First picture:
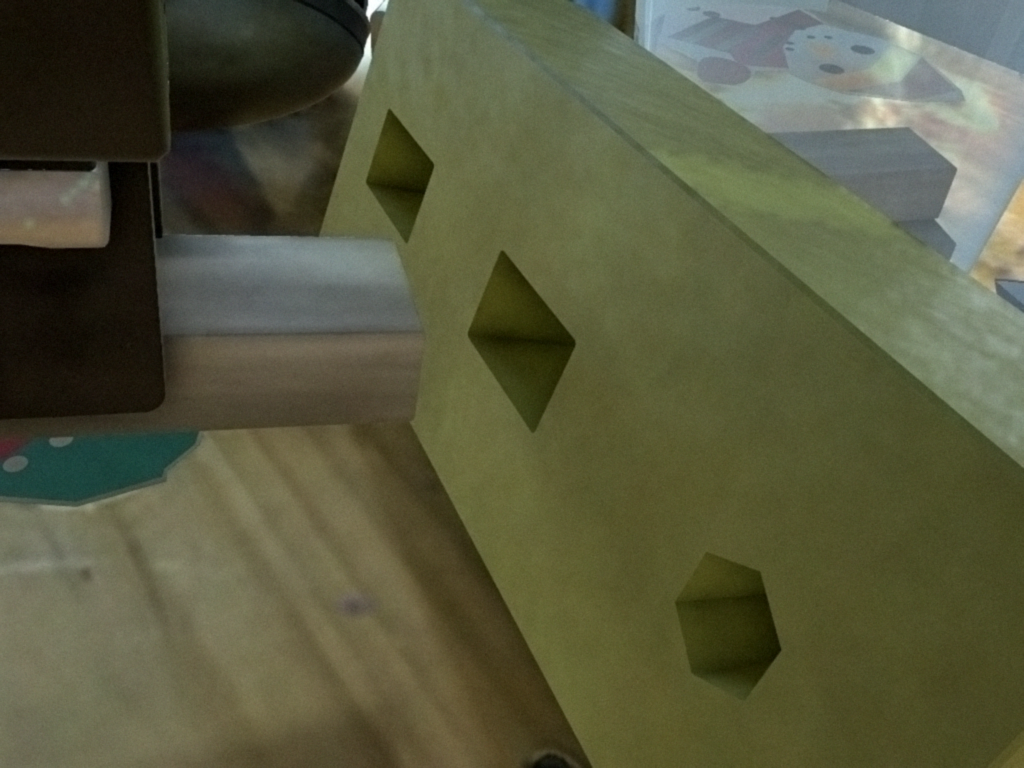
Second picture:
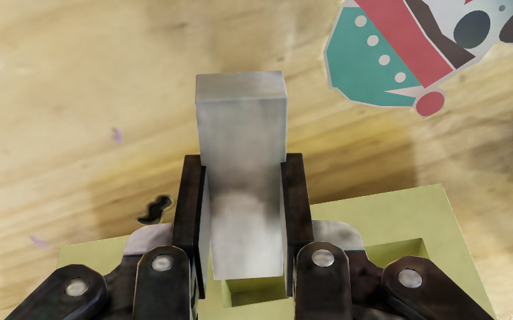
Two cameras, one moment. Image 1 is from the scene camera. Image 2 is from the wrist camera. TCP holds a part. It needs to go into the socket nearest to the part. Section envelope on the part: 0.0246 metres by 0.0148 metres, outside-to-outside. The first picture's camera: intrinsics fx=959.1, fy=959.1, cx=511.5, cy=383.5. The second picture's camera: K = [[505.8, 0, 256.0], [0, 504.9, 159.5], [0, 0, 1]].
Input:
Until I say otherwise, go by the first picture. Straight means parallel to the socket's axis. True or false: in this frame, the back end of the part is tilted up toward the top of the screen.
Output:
False
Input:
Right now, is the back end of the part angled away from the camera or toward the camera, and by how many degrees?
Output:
Away from the camera, 13 degrees
